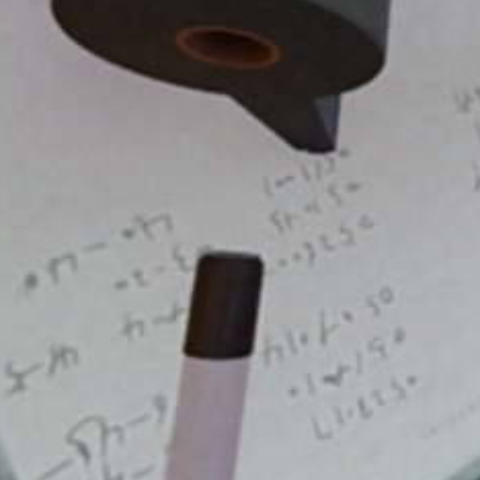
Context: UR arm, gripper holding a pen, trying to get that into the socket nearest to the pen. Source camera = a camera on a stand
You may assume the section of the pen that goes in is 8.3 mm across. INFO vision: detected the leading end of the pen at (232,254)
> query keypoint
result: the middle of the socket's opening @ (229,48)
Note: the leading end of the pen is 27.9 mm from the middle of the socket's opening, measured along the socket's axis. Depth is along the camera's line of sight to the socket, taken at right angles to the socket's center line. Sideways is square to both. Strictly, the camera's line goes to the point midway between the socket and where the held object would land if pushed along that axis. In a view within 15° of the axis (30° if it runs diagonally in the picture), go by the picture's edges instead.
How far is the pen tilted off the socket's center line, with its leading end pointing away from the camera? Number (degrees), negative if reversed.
-13
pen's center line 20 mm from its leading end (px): (208,417)
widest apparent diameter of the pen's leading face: 68 px
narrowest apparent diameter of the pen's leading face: 8 px
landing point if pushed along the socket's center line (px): (262,52)
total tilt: 13°
